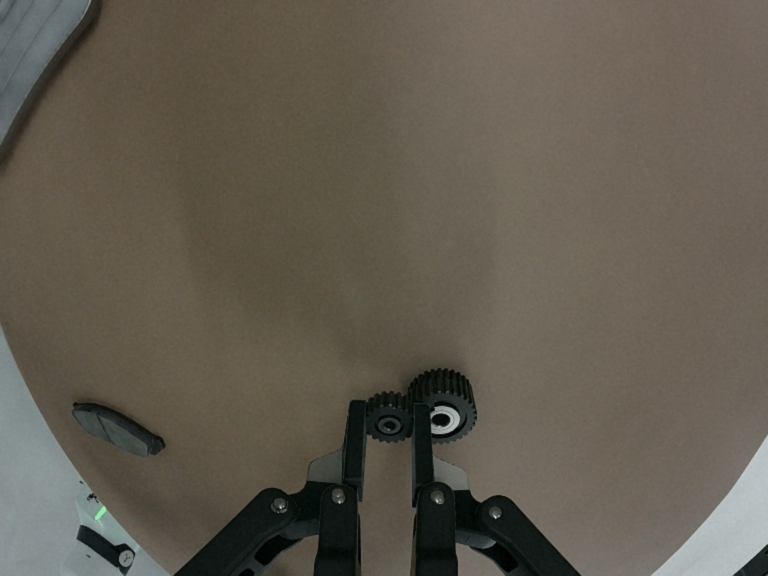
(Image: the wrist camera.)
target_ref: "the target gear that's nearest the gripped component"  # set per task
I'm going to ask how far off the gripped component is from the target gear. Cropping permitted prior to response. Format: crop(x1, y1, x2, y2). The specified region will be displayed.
crop(220, 250, 530, 560)
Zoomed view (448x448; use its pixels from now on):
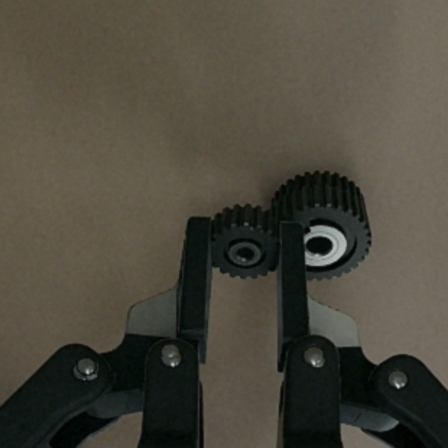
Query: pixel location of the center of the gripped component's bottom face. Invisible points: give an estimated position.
(246, 232)
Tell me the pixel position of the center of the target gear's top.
(318, 246)
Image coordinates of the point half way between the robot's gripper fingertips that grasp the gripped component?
(244, 241)
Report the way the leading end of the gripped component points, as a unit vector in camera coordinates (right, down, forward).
[0.07, -0.35, 0.93]
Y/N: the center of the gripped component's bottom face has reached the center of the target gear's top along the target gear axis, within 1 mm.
Yes
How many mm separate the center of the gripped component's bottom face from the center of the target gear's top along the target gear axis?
0 mm
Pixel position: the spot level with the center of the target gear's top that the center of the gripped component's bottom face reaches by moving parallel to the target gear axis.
(246, 231)
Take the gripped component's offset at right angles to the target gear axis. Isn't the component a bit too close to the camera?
Yes
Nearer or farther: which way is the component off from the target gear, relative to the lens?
Nearer
